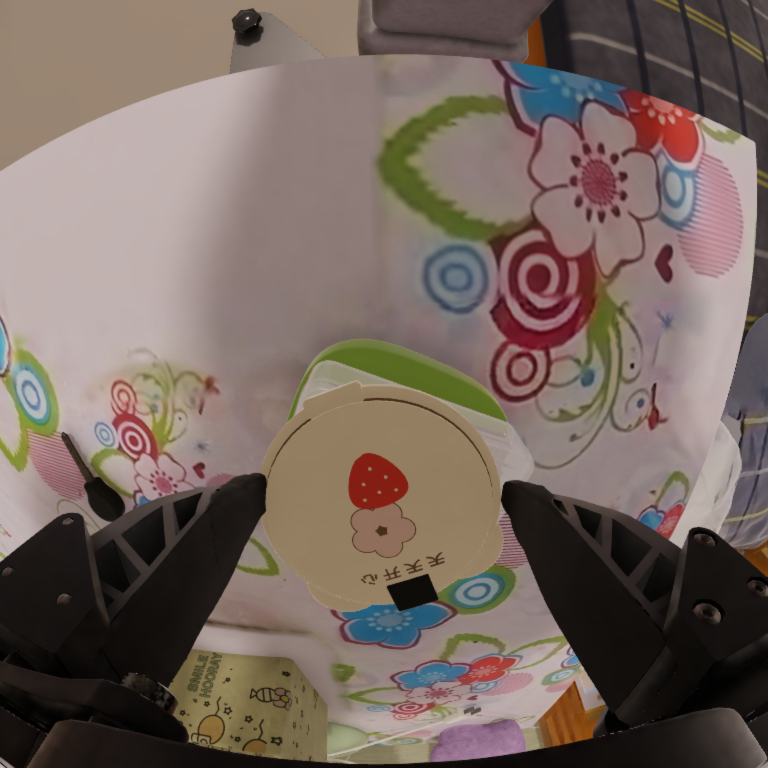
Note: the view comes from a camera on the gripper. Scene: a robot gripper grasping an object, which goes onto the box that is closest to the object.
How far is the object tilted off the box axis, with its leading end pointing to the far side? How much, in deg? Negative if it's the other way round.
15
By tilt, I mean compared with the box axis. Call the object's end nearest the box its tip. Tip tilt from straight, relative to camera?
15° away from the camera.
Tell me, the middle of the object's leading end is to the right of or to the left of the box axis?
Left
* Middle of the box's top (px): (402, 488)
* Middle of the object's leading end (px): (383, 511)
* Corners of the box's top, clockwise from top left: (305, 377), (543, 459), (470, 560), (265, 507)
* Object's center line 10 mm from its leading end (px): (383, 526)
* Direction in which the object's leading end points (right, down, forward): [-0.01, -0.15, 0.99]
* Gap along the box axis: 12 mm
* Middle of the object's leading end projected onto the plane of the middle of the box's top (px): (382, 489)
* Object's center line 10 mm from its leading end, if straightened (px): (383, 533)
